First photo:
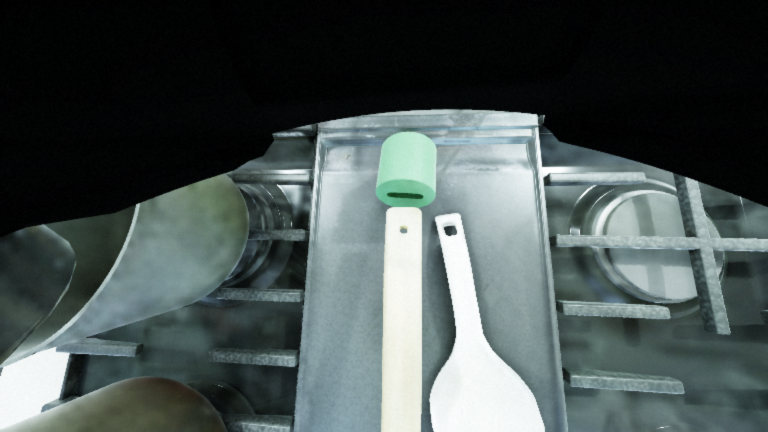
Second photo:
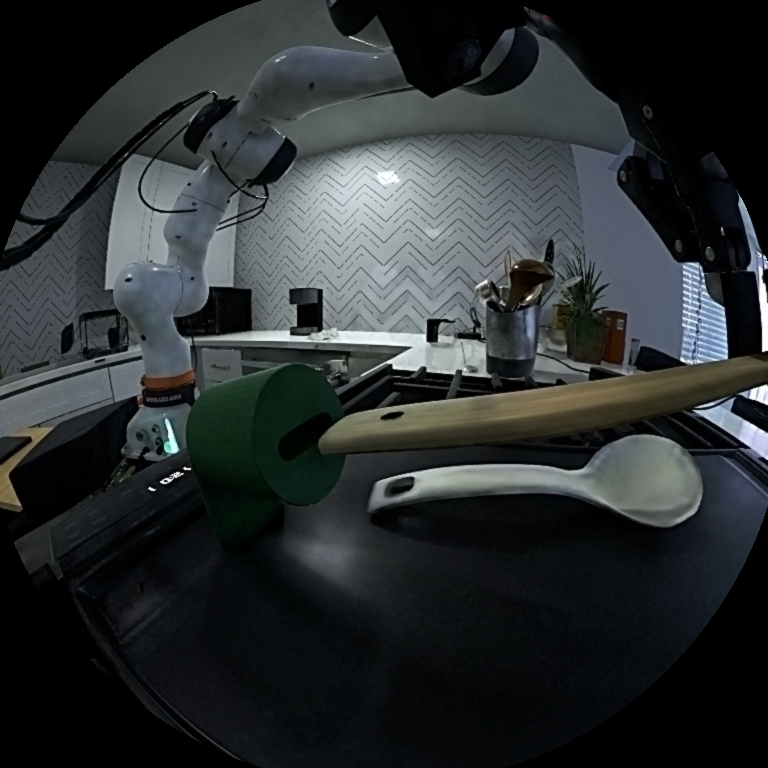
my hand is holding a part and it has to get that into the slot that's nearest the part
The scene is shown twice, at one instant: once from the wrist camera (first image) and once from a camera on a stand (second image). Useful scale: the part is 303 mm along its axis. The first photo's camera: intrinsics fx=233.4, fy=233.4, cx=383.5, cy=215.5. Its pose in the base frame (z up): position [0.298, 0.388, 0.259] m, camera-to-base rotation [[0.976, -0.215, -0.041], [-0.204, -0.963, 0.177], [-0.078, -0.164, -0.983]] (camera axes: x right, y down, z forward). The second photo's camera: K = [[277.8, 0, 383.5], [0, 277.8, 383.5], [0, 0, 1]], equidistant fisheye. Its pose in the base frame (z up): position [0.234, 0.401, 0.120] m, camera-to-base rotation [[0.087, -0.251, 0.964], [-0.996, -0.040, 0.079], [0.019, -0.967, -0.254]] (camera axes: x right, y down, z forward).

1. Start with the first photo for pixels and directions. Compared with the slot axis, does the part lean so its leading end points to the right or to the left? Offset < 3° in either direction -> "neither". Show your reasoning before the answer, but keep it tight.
Leading end at [403, 208]
50 mm back along its center line: [403, 276]
If it were straight, that would be at [398, 275]
The difference has a component of 5.4 px to the right
At about 1.5 px/mm, that's 5.4 / 1.5 = 3.6 mm
Its tail end leans asin(3.6 / 50) = 4° that way, so its leading end points to the left
Final answer: left
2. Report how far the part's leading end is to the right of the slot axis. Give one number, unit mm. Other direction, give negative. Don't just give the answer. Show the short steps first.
Leading end at [403, 208], slot at [405, 195]
Gap along the axis ≈ 11.4 mm
Pushed straight in, it lands at [404, 195]
Its miss has a component of 0.1 px to the left
Scale that way ≈ 1.29 px/mm
Offset = 0.1 / 1.29 = 0.1 mm
Final answer: -0.1
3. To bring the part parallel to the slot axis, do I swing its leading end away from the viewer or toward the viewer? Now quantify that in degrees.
away, 1°
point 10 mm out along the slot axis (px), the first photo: [404, 207]
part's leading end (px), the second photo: [337, 432]
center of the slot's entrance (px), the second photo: [308, 434]
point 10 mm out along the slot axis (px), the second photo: [333, 432]
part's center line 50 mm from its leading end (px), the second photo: [515, 411]
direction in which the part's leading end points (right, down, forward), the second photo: [-0.93, 0.15, 0.35]
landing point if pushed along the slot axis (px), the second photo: [308, 433]
